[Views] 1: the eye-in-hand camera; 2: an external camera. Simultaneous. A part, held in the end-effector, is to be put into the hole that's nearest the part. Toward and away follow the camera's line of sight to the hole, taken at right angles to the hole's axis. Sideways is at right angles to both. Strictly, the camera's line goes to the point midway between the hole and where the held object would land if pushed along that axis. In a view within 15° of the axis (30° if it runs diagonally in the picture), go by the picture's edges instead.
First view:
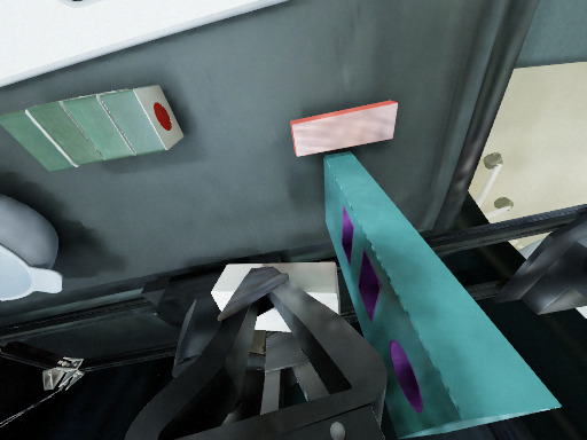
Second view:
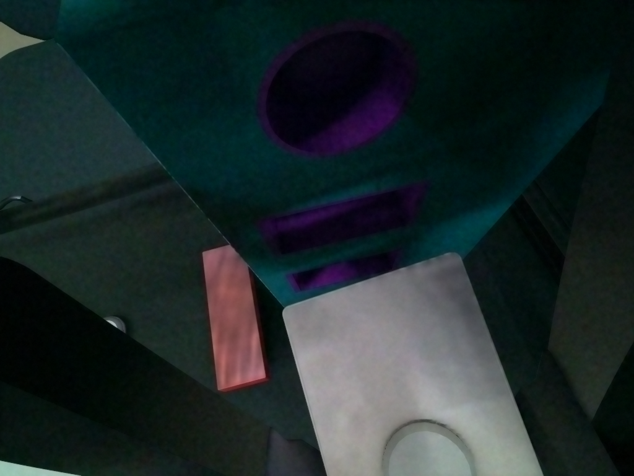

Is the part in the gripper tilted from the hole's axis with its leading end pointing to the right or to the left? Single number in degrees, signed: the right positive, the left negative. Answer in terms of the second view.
-1

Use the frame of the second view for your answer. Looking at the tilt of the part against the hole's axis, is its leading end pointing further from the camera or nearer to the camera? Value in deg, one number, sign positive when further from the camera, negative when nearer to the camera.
-13

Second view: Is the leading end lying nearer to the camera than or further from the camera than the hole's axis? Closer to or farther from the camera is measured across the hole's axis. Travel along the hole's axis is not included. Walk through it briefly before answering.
The second view: leading end at (368, 278), hole at (343, 223)
The first view: leading end at (339, 299), hole at (367, 286)
Let g be the gap along the axis, d the offset away from the second view's camera, and s the offset to the right in the second view
s ≈ 2.3 mm
In the second view it looks 13.9 mm out along the axis: 0.9 g + 0.44 d - 0.01 s = 13.9
In the first view it looks 4.7 mm across the axis (down is positive): -0.81 d + 0.58 s = 4.7
Solving: g = 17.5 mm, d = -4.2 mm
Answer: nearer

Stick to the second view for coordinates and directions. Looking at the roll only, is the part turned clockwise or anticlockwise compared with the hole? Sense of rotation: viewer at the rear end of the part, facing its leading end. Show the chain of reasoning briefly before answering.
Across its leading end, its midline runs from (294, 300) to (447, 255)
Matched to the hole, that would run from (292, 300) to (444, 256)
So it's rolled about 8° anticlockwise
Answer: anticlockwise
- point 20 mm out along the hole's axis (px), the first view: (333, 291)
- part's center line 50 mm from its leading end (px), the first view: (258, 296)
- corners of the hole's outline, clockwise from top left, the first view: (364, 250), (380, 285), (370, 320), (358, 287)
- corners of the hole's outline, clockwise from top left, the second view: (263, 220), (421, 184), (407, 225), (281, 254)
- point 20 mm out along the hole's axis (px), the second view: (363, 295)
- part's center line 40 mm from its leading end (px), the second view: (426, 463)
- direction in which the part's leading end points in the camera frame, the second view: [-0.27, -0.94, 0.21]
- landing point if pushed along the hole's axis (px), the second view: (350, 214)
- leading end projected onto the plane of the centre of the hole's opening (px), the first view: (370, 294)

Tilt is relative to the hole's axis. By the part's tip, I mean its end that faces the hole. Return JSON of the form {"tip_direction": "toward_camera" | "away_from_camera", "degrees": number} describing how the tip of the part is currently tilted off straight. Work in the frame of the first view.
{"tip_direction": "toward_camera", "degrees": 9}
